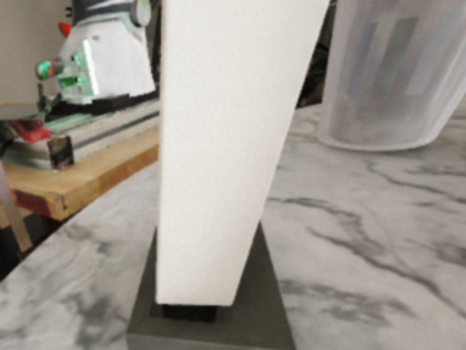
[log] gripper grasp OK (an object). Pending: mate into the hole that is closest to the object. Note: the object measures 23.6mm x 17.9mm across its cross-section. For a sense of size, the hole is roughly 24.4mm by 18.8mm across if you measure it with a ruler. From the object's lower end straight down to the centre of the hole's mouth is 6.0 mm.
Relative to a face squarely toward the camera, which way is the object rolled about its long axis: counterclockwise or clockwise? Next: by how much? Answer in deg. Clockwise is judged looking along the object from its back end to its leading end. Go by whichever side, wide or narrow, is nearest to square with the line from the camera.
Counterclockwise, 10 degrees

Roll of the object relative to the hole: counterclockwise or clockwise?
Counterclockwise

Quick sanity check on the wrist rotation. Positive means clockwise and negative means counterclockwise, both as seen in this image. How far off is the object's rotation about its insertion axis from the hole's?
-7°

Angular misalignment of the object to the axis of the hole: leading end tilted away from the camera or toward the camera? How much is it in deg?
Away, 6 degrees

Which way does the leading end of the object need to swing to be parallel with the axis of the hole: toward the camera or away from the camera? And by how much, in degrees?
Toward, 6 degrees

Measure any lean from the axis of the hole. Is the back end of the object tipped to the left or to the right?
right

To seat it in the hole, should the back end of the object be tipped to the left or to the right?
left

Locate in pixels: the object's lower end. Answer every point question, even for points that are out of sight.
[189, 271]

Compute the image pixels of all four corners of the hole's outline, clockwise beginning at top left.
[160, 260], [221, 263], [225, 324], [148, 316]

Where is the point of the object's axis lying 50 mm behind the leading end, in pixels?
[223, 29]

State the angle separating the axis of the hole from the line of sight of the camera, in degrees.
48 degrees

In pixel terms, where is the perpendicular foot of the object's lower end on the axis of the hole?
[188, 271]

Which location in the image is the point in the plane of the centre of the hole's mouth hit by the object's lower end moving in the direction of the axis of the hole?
[189, 288]
